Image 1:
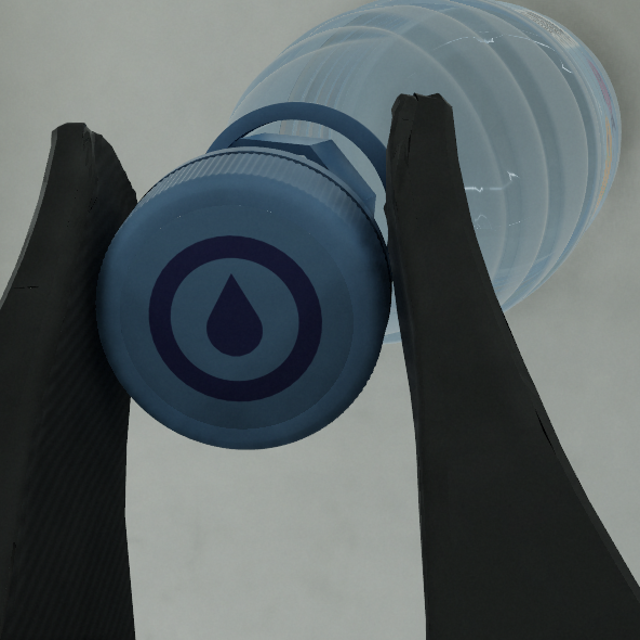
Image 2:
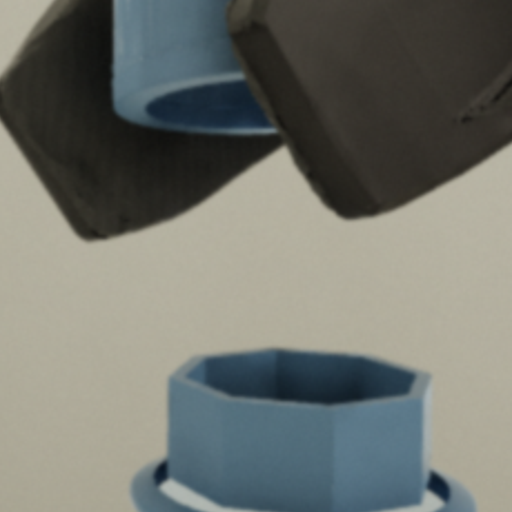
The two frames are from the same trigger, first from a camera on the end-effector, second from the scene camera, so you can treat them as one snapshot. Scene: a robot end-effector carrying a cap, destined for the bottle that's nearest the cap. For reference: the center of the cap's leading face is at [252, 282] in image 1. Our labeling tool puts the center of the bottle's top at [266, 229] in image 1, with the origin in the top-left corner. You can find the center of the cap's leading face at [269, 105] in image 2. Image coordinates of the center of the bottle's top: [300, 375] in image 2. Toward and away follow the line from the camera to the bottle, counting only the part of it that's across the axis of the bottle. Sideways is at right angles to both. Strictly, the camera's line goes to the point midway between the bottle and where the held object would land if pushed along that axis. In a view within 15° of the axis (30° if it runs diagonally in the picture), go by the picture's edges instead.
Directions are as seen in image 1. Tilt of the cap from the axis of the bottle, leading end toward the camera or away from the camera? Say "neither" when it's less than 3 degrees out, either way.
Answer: Away
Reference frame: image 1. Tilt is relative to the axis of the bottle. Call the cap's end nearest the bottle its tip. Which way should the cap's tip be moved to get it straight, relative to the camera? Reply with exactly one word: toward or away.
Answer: toward
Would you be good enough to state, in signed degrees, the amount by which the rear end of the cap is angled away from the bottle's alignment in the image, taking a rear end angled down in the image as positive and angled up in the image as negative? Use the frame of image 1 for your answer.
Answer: +11.1°
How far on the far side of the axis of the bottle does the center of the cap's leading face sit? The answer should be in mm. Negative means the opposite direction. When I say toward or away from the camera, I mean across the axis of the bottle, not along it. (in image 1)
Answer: -6
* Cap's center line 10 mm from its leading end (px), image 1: [238, 310]
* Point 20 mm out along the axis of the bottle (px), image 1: [209, 253]
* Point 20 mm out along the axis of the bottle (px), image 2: [303, 169]
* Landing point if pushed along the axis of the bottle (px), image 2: [266, 358]
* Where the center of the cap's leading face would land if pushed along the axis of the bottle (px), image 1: [321, 246]
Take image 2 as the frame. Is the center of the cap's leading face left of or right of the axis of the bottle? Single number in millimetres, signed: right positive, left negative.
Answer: -3
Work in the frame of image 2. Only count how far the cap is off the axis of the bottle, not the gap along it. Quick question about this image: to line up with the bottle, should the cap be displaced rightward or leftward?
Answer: It should be displaced rightward.
